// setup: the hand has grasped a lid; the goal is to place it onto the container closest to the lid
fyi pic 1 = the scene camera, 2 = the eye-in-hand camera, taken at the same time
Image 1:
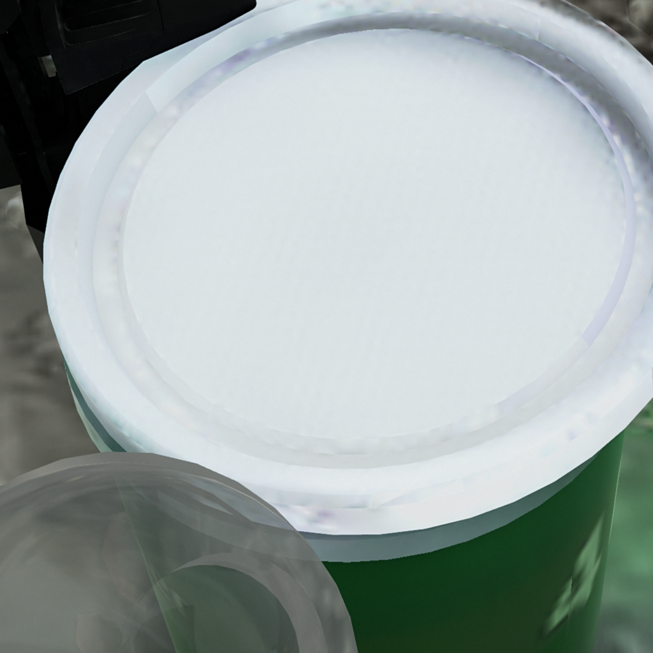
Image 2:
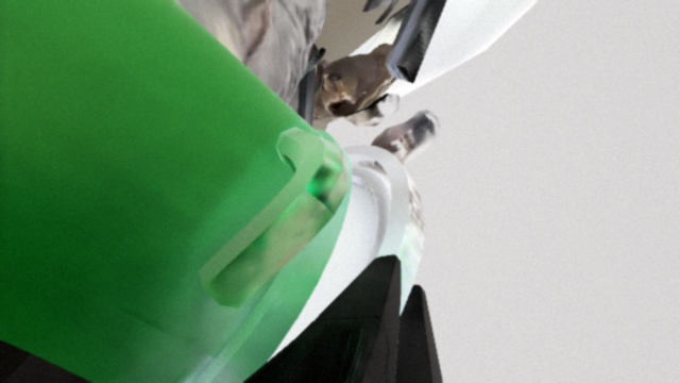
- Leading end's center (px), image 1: (376, 246)
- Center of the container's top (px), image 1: (353, 293)
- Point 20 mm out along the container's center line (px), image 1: (349, 254)
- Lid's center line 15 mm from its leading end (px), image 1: (370, 219)
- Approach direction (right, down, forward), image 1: [0.07, 0.62, 0.78]
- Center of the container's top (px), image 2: (228, 258)
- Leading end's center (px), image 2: (258, 255)
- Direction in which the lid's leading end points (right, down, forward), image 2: [-0.57, -0.70, -0.44]
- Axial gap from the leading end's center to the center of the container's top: 14 mm
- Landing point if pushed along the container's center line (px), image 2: (240, 243)
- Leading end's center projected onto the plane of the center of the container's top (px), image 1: (379, 274)
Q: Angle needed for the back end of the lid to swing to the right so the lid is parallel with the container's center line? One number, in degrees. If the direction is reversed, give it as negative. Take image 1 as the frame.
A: 4
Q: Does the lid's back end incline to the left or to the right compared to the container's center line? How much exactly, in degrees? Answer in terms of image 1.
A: Left, 4 degrees
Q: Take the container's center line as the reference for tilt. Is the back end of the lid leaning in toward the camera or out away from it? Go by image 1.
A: toward
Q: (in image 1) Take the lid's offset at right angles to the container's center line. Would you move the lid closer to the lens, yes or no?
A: Yes
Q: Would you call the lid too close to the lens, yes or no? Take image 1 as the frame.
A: No
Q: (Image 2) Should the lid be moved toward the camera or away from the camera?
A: away from the camera
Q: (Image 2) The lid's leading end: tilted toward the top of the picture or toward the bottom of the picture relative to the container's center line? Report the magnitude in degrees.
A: Up, 6 degrees
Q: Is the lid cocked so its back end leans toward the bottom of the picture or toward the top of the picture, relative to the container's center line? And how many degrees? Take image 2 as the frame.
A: Down, 6 degrees
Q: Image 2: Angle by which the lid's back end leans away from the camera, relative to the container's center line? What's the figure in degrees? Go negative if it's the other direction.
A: 2
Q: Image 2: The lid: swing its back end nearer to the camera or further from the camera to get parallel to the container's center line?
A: Nearer
